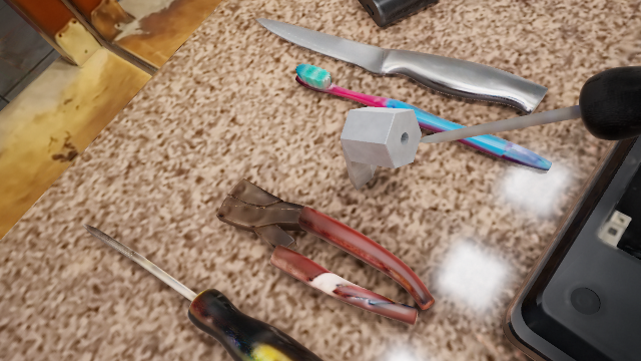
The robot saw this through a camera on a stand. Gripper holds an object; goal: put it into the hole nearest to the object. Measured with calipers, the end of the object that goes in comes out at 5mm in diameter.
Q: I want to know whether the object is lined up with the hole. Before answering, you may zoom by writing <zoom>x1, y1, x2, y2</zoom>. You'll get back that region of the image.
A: <zoom>360, 90, 470, 200</zoom>
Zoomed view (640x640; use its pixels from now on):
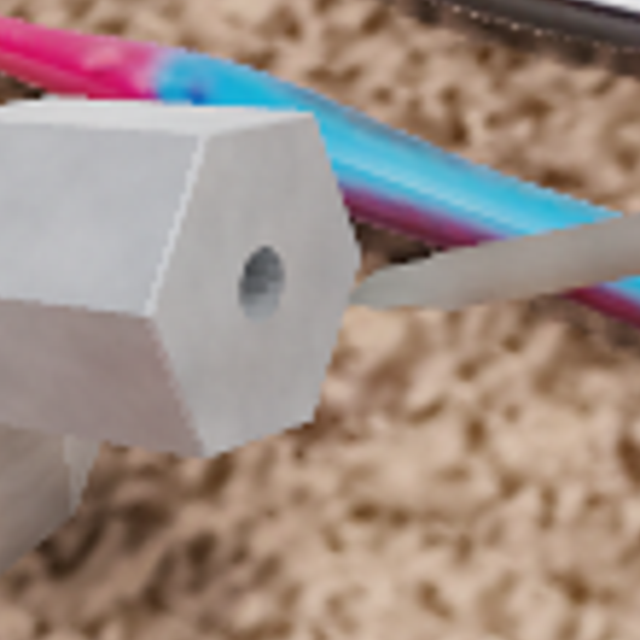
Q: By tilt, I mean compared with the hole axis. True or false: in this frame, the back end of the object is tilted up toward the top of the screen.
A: True
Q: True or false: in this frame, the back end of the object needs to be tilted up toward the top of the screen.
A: False
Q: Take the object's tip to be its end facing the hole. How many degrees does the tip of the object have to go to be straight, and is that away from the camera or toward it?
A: 7°, toward the camera
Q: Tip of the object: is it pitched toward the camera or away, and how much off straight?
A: Away, 7°
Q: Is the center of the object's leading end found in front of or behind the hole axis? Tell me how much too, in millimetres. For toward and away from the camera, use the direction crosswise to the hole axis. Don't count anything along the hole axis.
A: Behind, 7 mm
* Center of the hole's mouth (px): [262, 284]
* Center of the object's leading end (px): [351, 299]
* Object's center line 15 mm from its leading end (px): [494, 272]
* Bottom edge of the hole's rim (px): [256, 323]
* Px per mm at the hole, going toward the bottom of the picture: 11.6
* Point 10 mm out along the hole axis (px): [361, 296]
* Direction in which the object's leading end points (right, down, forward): [-0.62, 0.08, 0.78]
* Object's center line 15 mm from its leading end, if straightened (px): [505, 317]
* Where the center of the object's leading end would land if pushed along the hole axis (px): [307, 294]
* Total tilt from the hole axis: 16°
